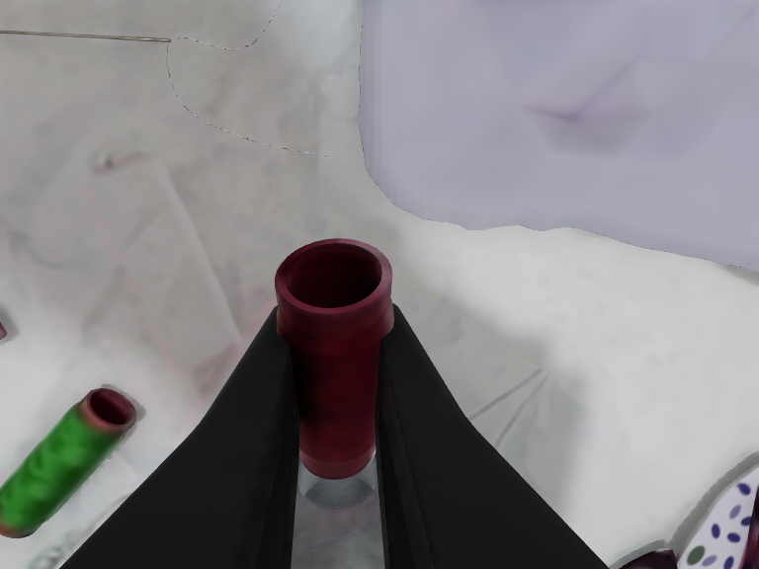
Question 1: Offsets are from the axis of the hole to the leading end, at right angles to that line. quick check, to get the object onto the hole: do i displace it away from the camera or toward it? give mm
toward the camera, 2.1 mm

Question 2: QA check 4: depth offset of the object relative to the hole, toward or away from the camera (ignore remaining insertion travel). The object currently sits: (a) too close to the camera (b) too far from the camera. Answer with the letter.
b

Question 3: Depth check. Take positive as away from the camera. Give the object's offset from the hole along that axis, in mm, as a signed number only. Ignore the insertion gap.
+2.1

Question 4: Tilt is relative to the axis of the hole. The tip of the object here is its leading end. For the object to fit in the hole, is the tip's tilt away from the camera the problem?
Yes
